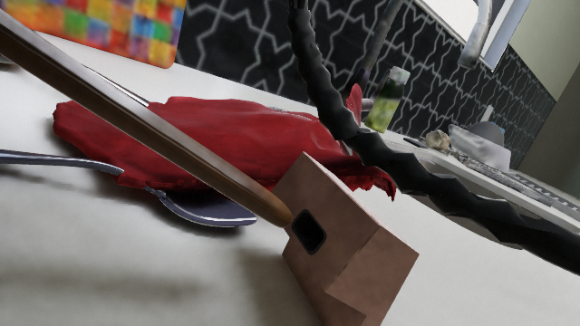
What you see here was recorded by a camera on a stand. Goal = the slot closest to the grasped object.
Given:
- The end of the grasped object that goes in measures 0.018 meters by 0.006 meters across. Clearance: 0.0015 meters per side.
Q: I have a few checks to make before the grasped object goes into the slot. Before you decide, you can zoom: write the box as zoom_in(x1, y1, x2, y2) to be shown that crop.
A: zoom_in(170, 96, 400, 326)
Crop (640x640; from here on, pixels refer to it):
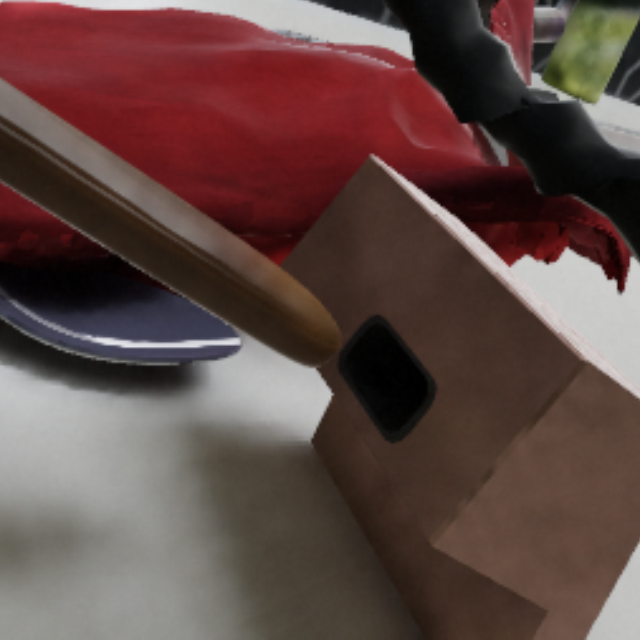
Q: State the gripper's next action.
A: Swing the grasped object's back end 5° farther from the camera, pivoting on its leading end. Roll it 5° counterclockwise, as seen from its back end. Then slide it straight in.
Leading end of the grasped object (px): (327, 341)
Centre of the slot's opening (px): (384, 375)
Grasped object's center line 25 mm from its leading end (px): (196, 253)
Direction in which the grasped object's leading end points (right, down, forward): [0.66, 0.51, 0.55]
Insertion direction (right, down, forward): [0.70, 0.51, 0.49]
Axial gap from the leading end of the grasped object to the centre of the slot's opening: 11 mm
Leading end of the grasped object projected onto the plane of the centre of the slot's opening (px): (383, 377)
